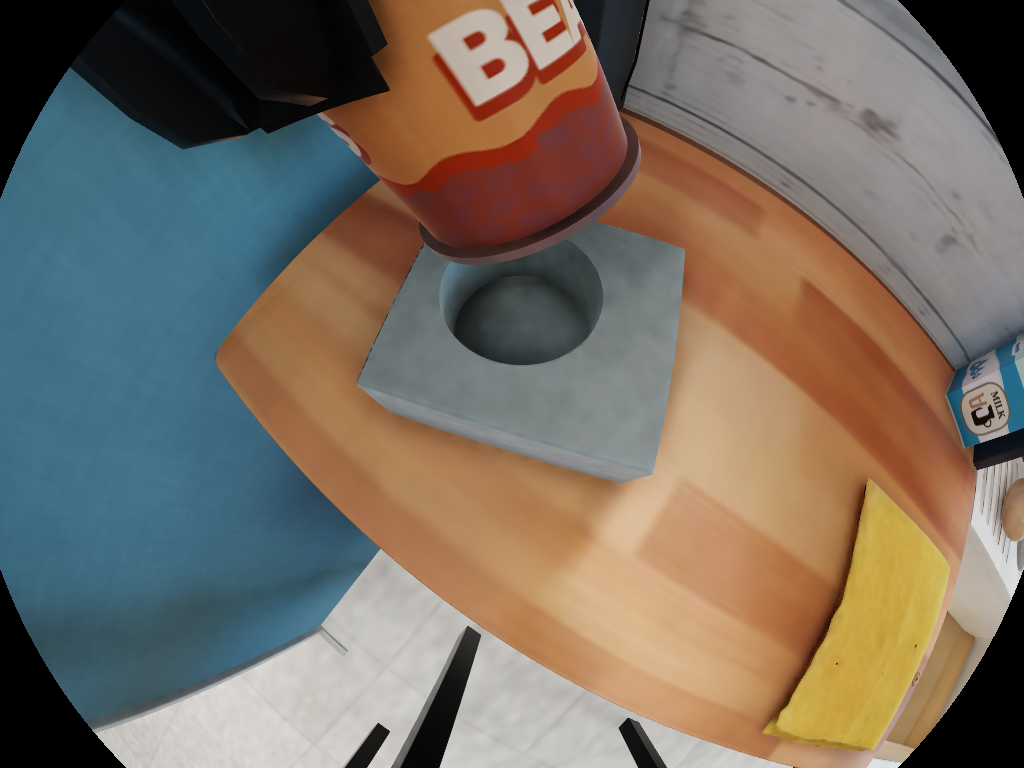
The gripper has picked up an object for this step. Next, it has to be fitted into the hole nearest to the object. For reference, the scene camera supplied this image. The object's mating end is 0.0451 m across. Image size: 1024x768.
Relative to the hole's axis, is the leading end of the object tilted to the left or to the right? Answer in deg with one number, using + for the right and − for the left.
25

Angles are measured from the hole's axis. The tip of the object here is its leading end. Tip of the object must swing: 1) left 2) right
1

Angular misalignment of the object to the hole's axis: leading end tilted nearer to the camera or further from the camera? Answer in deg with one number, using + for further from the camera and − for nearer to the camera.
-5

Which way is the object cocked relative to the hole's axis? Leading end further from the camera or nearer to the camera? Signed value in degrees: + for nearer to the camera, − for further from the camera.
5

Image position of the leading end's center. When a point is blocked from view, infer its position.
(522, 174)

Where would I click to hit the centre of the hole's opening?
(521, 288)

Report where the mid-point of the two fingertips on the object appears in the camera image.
(388, 9)

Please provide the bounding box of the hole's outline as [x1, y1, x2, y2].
[439, 227, 603, 364]

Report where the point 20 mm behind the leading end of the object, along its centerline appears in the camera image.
(470, 89)

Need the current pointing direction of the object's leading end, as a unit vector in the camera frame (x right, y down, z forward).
[0.44, 0.37, 0.82]

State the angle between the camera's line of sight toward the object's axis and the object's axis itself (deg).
60

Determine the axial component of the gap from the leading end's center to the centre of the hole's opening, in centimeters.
4.0

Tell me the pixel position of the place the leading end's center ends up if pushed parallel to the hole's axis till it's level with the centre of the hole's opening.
(521, 286)

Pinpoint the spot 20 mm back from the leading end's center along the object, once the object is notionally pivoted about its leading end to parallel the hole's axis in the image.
(523, 82)
